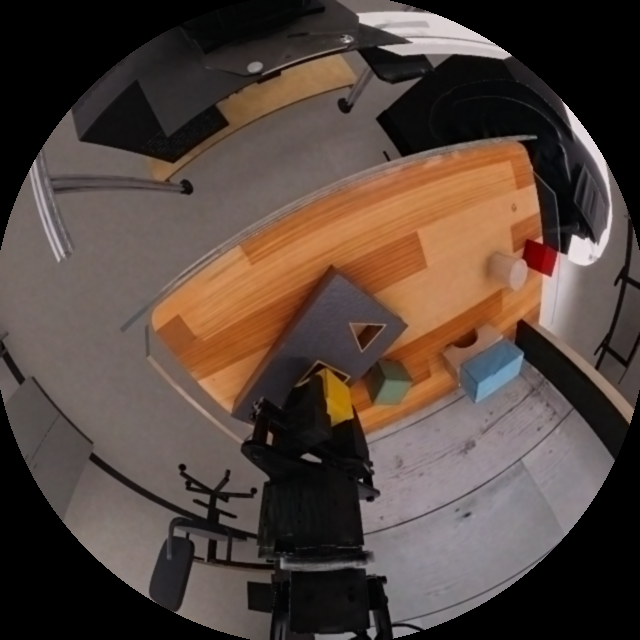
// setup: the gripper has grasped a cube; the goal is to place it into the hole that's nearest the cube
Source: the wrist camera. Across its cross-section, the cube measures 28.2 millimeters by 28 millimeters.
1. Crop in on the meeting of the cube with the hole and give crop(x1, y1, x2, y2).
crop(260, 320, 360, 420)
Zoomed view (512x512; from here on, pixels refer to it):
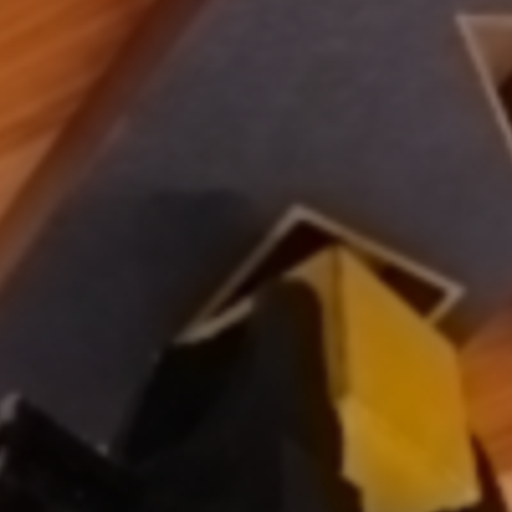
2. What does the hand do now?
Swing the cube's rear end 4.6 degrees to the right, pivoting on its leading end. Twist it 13.6 degrees anticlockwise, as seen from its rear end. Move the cube 3.2 mm away from the viewer. Then push it straight in.
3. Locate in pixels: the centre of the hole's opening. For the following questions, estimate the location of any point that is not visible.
(319, 318)
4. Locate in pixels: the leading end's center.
(321, 340)
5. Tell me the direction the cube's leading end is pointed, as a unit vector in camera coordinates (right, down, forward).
[-0.03, -0.46, 0.89]
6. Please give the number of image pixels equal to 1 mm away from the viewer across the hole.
4.7
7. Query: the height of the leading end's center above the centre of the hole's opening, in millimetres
8.2
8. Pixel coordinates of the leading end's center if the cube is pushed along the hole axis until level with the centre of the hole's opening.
(315, 303)
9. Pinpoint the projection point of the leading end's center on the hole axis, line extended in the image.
(326, 355)
